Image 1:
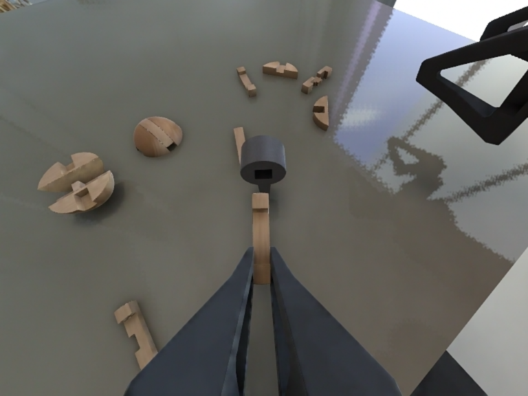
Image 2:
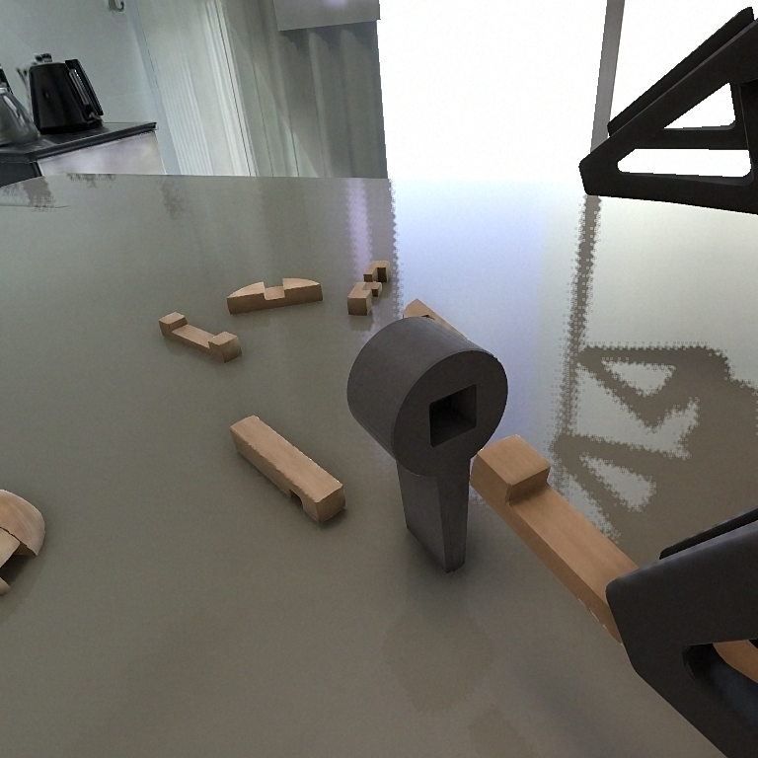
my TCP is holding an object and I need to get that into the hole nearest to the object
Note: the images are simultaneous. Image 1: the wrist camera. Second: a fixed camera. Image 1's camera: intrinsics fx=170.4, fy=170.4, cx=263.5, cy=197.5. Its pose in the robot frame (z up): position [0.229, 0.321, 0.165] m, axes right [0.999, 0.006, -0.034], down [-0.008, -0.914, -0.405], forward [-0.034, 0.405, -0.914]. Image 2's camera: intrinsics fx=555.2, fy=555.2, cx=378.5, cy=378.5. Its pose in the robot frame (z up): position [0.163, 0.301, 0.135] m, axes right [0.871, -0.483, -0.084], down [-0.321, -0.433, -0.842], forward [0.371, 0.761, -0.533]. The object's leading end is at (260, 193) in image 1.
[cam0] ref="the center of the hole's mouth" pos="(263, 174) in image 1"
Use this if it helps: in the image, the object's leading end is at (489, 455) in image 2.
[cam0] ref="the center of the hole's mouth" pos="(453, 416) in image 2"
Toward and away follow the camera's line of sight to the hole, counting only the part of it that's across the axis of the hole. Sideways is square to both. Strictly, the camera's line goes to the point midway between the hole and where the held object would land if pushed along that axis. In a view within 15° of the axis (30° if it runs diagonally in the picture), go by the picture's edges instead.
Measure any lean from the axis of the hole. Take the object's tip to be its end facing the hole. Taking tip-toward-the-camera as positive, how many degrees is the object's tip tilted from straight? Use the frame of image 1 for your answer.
8 degrees
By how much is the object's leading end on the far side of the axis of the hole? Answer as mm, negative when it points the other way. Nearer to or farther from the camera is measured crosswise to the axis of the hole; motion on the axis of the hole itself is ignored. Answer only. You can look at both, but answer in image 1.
0.2
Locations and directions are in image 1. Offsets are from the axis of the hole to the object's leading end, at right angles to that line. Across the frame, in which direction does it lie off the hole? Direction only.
left
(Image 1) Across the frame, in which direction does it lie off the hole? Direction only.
left
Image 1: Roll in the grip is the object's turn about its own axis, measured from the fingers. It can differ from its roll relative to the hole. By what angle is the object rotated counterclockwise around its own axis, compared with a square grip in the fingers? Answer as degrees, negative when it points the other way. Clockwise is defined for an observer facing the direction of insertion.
0
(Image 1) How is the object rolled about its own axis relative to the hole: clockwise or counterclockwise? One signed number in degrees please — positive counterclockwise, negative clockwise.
-3
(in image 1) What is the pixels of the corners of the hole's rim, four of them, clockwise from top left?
(253, 170), (272, 169), (272, 178), (254, 179)
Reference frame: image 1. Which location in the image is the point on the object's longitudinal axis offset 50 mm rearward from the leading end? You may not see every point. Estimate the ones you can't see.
(261, 269)
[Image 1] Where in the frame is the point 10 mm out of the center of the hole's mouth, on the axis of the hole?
(263, 186)
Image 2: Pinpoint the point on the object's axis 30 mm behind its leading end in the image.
(598, 561)
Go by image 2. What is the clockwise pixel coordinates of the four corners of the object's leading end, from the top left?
(472, 447), (513, 428), (505, 463), (465, 482)
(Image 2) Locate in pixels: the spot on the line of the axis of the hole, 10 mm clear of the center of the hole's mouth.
(480, 437)
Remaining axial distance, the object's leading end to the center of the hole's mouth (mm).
15.8 mm
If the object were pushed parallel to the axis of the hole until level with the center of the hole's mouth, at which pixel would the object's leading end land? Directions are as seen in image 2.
(445, 420)
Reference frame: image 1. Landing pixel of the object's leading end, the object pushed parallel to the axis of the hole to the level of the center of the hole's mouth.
(259, 174)
